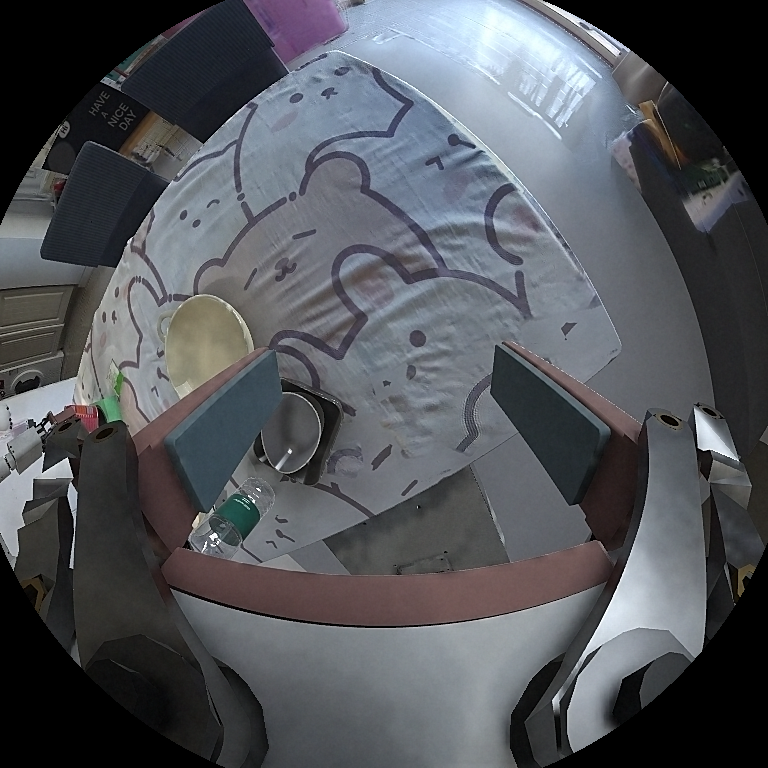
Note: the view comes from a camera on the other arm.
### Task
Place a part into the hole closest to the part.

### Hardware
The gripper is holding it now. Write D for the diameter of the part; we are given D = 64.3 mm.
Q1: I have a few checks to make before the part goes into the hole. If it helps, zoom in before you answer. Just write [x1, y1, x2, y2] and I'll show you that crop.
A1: [40, 360, 140, 460]
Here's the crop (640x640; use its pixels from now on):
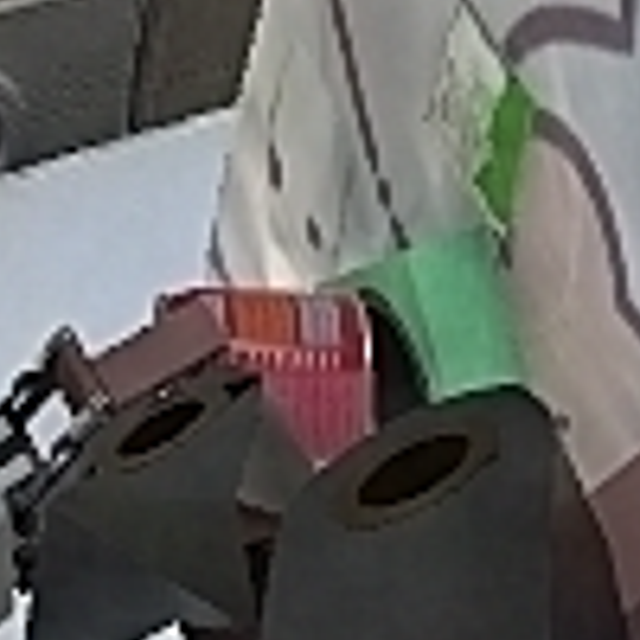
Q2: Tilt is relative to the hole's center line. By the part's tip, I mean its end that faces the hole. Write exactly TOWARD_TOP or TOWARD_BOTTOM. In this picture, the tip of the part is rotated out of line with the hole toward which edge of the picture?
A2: TOWARD_BOTTOM
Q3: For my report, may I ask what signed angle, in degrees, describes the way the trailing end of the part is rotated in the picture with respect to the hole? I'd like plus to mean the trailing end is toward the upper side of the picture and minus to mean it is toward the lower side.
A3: +19°
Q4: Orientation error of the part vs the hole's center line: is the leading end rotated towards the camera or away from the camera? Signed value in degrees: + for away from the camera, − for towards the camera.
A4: -9
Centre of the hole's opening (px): [392, 389]
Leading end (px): [357, 378]
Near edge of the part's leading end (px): [372, 367]
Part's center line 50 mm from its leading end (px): [246, 377]
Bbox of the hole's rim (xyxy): [355, 307, 431, 471]
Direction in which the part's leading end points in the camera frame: [0.34, 0.06, 0.94]
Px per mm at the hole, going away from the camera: 0.9
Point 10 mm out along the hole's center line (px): [373, 397]
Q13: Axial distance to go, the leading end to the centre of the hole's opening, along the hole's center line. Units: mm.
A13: Can't tell exactly at this size: about 0 to 28 mm. A closer look would help.
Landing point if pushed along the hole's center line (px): [381, 368]
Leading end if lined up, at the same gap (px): [368, 400]
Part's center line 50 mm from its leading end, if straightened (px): [258, 419]
